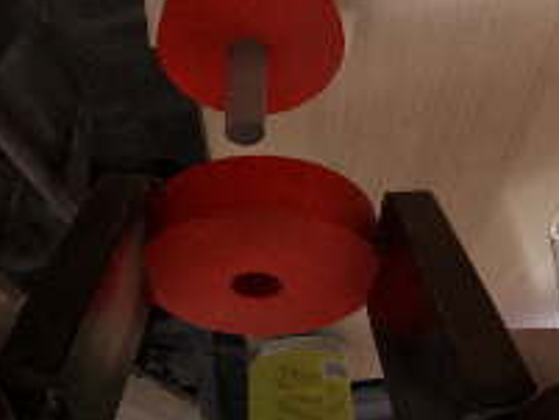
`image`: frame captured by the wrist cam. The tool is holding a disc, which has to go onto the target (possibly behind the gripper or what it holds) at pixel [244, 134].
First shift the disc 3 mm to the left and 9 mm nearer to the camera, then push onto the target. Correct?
No. Swing the disc's tail end 5° further from the camera, pivoting on its leading end. Then make that move, and guide it straight on.
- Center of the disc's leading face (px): (261, 232)
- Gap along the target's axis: 13 mm
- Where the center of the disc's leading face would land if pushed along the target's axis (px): (261, 167)
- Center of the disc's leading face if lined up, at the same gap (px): (242, 202)
